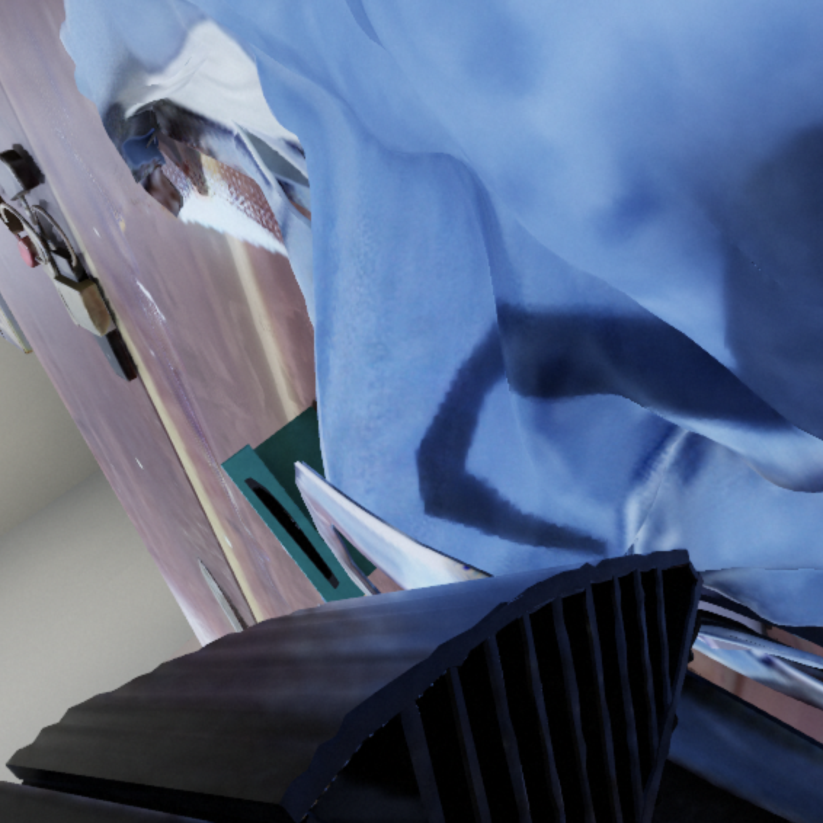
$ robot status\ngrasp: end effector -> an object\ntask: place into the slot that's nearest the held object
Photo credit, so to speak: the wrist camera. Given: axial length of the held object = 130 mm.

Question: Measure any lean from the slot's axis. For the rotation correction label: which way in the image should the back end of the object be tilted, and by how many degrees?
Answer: Left, 16°

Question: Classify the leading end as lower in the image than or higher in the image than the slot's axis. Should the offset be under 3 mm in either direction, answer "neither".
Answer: neither

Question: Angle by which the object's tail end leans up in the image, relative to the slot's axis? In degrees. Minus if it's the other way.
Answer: -9

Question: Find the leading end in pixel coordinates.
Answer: (328,541)

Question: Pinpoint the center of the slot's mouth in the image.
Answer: (294,530)

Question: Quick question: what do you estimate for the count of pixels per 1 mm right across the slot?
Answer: 2.8

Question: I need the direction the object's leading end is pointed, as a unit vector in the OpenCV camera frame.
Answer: [-0.41, -0.02, 0.91]

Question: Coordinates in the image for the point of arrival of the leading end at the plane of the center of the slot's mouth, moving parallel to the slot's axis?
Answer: (306,534)
